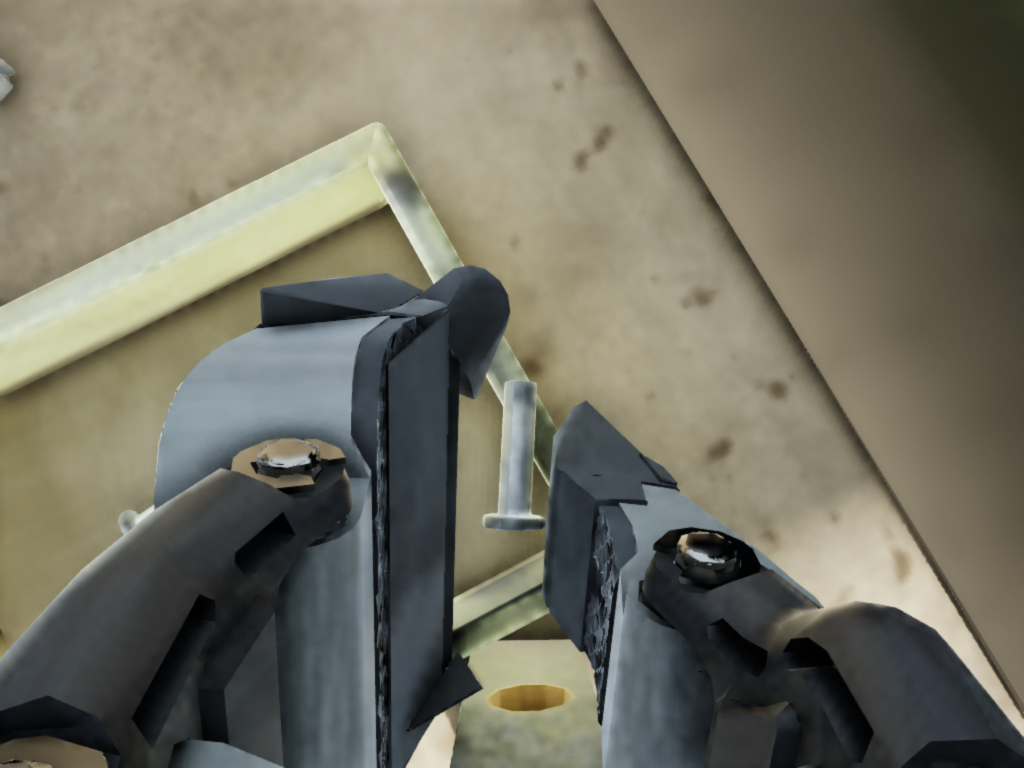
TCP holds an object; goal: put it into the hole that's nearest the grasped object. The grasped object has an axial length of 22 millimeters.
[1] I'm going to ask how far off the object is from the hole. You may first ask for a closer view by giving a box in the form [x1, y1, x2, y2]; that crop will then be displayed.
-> [340, 278, 830, 768]
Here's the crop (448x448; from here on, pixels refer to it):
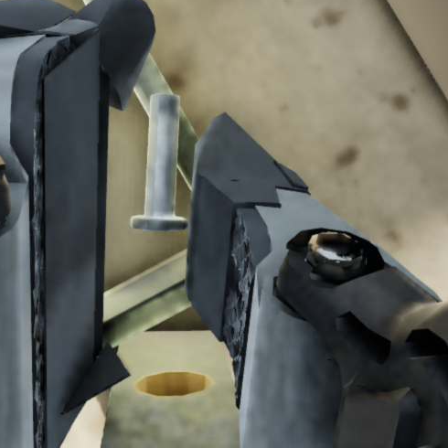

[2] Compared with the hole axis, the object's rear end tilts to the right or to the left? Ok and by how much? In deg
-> 3.7 degrees right

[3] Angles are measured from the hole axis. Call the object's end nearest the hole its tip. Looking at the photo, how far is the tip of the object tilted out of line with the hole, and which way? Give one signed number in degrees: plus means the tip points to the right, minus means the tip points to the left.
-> -3.7°

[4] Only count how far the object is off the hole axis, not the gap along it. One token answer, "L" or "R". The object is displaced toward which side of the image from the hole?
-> L

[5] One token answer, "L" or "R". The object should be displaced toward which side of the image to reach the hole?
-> R
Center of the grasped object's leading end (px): (158, 228)
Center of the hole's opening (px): (173, 383)
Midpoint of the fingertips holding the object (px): (161, 160)
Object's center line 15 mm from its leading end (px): (163, 138)
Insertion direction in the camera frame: [0.01, 1.00, -0.08]
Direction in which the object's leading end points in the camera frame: [-0.05, 1.00, -0.07]
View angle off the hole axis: 72.4 degrees
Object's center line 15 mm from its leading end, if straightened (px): (157, 138)
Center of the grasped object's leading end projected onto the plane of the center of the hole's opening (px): (161, 384)
